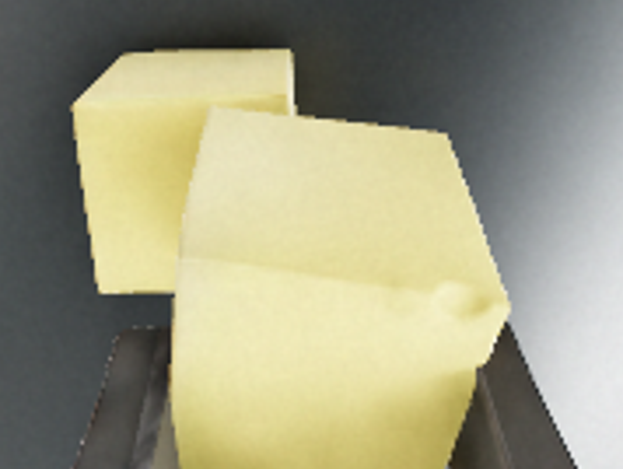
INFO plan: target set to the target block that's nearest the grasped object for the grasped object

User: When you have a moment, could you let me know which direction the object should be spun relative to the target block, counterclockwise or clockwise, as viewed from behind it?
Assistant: Counterclockwise
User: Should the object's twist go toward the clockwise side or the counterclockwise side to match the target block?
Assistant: counterclockwise
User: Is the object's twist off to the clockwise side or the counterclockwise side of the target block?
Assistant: clockwise
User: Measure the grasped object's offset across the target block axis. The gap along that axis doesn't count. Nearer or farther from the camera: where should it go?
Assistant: farther
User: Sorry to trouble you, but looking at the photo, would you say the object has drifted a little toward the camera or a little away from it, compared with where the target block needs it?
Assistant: toward
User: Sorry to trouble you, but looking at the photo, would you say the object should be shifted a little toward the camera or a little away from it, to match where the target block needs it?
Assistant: away
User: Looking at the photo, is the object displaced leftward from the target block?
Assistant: No
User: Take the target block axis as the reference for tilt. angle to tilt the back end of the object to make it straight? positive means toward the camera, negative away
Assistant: +12°
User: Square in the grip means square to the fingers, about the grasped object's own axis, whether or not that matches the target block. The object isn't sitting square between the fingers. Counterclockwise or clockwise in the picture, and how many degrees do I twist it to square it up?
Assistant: Counterclockwise, 10°
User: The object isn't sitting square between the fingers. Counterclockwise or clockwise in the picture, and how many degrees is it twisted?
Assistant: Clockwise, 10°
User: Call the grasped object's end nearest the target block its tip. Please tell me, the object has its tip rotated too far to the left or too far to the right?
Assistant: Too far to the left.
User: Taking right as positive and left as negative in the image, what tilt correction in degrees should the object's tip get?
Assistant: 4°
